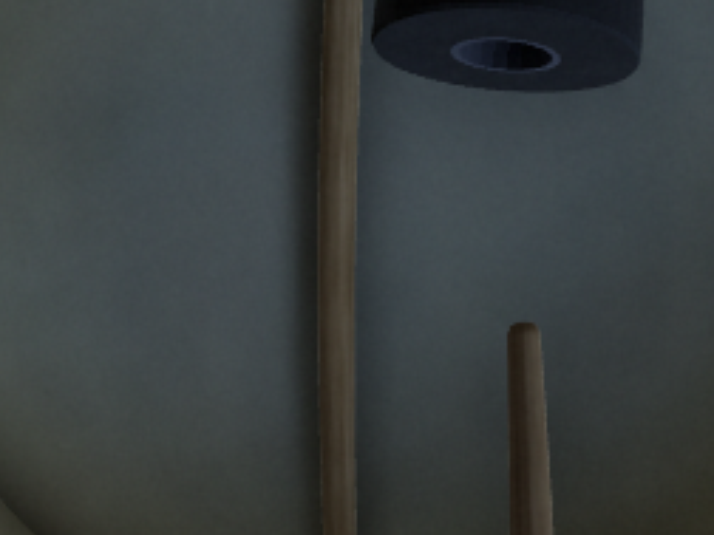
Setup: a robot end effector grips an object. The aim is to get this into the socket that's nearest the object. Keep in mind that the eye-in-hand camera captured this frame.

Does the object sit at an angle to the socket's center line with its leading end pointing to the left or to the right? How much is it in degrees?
7° left
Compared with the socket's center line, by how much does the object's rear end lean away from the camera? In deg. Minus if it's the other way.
-3
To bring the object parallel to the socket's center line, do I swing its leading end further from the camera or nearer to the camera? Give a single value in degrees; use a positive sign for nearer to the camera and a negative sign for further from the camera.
+3
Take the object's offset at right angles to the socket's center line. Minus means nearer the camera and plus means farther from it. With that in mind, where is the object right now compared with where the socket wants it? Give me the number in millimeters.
+2.3 mm
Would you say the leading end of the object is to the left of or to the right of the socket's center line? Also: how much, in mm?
4.3 mm right
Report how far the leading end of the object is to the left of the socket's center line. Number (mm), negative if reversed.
-4.3
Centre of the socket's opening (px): [505, 55]
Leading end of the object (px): [523, 321]
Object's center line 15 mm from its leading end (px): [528, 456]
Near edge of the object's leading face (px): [523, 320]
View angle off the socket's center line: 72°
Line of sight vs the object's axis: 86°
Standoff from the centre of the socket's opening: 29.7 mm
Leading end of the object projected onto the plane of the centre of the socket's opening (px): [543, 65]
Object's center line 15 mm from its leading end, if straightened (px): [512, 455]
